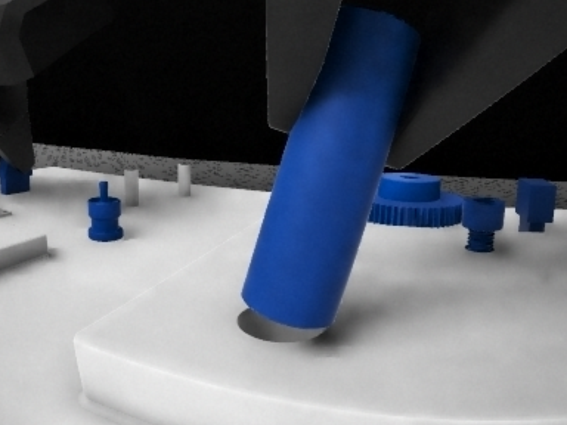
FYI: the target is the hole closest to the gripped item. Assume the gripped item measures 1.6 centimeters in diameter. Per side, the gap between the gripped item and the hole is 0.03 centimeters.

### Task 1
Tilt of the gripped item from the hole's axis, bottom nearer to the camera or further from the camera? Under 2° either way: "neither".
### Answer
Nearer
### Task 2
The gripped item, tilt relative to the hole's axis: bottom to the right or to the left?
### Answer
Left
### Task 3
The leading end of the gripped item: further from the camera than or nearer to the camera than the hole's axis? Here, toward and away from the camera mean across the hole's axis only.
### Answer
Nearer
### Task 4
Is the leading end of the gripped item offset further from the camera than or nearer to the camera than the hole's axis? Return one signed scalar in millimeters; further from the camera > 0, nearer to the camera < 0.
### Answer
-8
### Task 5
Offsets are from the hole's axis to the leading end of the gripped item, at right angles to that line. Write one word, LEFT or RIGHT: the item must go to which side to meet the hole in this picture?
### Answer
LEFT
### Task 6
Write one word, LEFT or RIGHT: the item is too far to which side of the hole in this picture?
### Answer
RIGHT
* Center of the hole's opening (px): [282, 320]
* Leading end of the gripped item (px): [287, 308]
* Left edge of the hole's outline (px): [237, 318]
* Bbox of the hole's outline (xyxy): [237, 301, 327, 341]
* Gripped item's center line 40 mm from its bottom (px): [359, 76]
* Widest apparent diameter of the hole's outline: 90 px
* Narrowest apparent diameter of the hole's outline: 40 px
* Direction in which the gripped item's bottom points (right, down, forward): [-0.30, 0.95, -0.07]
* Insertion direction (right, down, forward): [-0.04, 1.00, 0.04]
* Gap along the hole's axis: 6 mm
